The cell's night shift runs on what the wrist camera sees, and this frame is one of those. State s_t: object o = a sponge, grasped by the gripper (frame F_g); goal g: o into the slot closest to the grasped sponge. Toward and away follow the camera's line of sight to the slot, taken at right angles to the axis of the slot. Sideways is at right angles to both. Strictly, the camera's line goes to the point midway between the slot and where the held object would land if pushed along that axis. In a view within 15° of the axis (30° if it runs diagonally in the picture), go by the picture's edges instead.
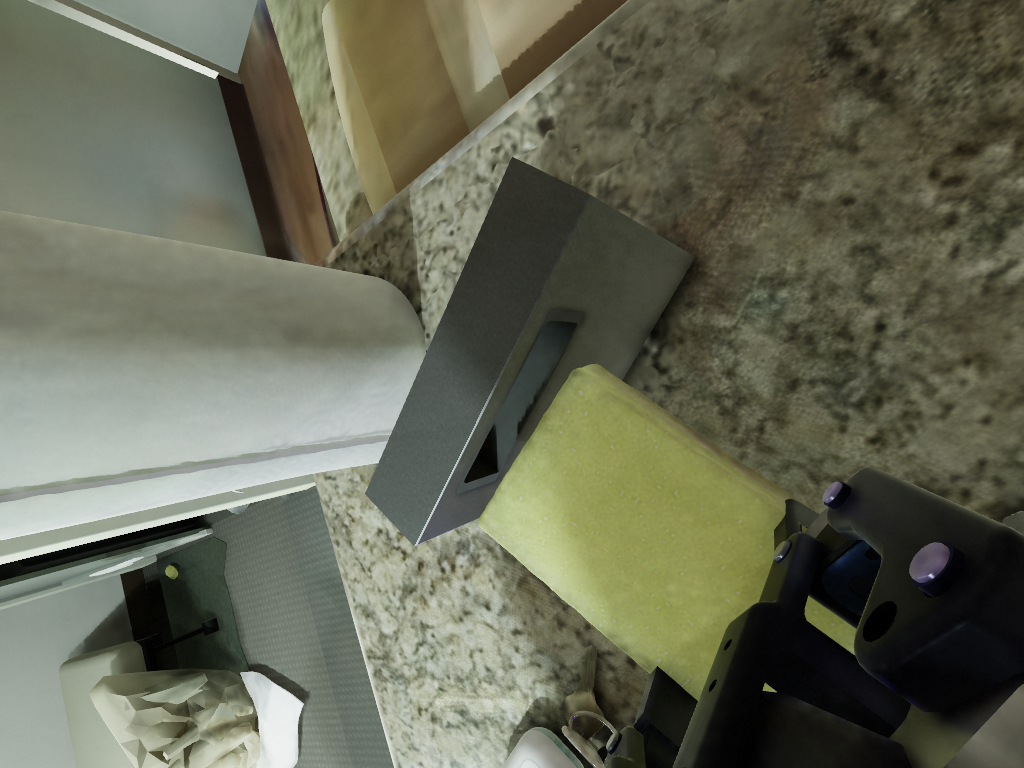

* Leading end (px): (531, 443)
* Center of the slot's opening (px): (519, 404)
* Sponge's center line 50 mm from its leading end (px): (651, 536)
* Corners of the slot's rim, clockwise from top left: (546, 319), (578, 323), (498, 472), (462, 484)
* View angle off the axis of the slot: 65.8°
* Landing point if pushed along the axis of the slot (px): (501, 419)
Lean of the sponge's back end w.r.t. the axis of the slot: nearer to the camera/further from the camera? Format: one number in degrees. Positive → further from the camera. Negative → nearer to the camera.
8.6
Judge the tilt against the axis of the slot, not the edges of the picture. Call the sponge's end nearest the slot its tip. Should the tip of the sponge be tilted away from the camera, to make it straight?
Yes
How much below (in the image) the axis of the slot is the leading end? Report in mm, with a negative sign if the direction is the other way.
8.3
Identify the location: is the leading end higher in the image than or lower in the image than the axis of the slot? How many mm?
Lower, 8.3 mm
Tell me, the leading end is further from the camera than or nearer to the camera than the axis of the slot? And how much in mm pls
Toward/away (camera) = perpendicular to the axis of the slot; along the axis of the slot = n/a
Nearer, 4.5 mm
